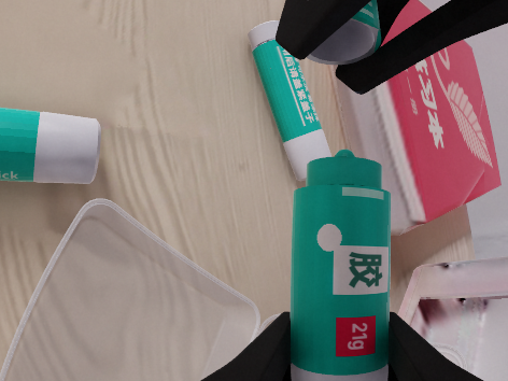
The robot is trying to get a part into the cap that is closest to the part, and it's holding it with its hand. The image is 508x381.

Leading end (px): (344, 149)
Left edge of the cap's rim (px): (303, 44)
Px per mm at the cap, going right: 3.4
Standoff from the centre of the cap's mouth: 33.7 mm
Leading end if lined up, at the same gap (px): (344, 146)
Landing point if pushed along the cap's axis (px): (339, 46)
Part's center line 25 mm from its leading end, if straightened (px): (351, 244)
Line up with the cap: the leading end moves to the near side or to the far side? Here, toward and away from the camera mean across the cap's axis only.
Near side
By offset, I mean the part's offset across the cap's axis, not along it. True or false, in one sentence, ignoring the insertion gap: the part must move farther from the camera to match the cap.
False, it must not move farther from the camera.
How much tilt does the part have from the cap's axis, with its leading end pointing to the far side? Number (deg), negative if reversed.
-2.6
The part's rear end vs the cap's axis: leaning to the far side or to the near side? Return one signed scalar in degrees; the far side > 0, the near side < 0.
+2.6
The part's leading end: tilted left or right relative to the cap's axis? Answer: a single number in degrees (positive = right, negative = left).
+4.9
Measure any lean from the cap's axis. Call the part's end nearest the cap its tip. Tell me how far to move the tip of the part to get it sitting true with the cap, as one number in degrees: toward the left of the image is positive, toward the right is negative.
4.9°
